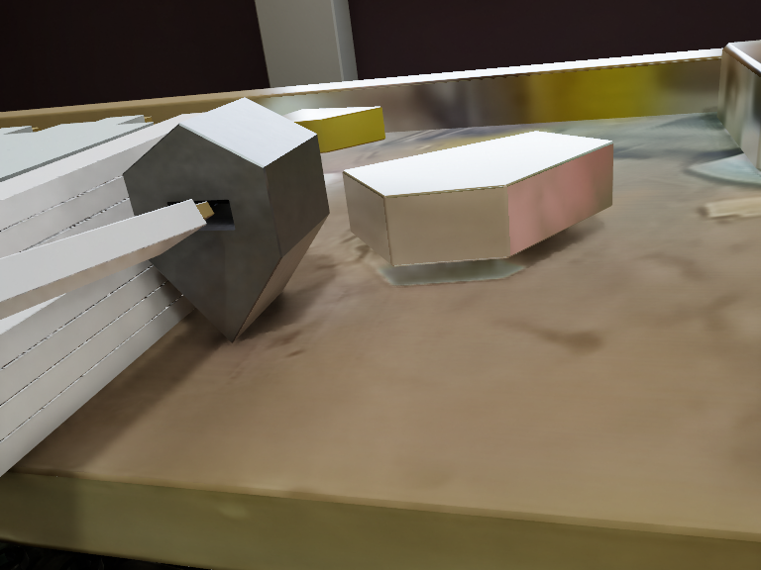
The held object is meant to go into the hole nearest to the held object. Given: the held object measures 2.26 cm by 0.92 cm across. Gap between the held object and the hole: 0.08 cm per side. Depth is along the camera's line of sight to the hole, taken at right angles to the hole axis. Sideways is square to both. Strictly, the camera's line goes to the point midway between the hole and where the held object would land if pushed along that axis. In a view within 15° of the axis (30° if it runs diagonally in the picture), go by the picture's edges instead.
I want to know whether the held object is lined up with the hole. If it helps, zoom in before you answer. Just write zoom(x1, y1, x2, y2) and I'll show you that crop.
zoom(0, 100, 290, 390)
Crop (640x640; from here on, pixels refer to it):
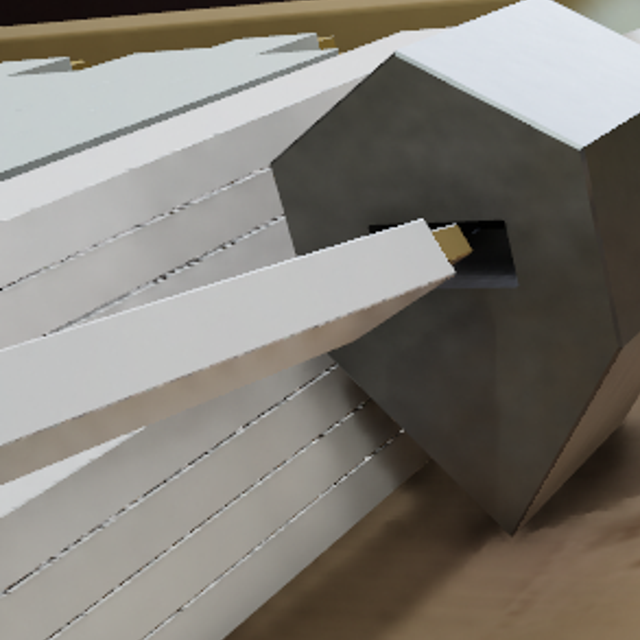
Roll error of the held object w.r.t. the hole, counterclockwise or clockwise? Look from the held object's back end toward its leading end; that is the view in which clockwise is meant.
counterclockwise
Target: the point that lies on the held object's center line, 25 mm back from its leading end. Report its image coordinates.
(306, 310)
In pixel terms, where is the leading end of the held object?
(413, 271)
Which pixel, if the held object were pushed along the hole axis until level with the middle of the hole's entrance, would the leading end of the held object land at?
(441, 254)
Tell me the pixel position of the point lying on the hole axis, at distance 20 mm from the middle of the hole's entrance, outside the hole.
(372, 301)
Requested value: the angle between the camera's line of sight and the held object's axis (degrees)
37
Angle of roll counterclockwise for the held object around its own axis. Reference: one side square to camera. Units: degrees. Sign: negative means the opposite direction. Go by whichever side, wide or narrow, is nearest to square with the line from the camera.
11
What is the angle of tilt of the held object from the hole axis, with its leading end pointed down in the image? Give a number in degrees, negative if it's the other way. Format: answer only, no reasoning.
8
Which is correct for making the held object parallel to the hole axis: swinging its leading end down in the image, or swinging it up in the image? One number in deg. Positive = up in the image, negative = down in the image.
8
